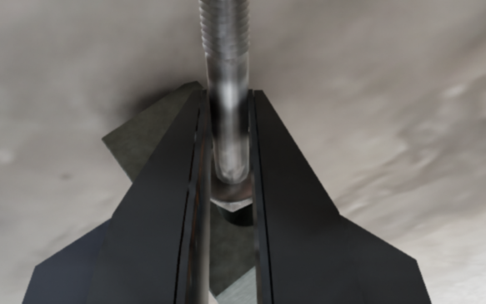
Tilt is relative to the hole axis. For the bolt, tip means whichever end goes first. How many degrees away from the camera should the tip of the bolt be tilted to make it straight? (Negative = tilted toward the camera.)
3°
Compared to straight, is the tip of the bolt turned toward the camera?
Yes
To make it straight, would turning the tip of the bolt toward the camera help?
No
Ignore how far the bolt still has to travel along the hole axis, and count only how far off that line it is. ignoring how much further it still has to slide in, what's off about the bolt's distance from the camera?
it's too close
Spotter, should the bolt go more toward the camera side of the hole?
No
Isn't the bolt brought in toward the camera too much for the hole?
Yes
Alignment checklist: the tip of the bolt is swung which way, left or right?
left
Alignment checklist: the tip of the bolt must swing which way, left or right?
right
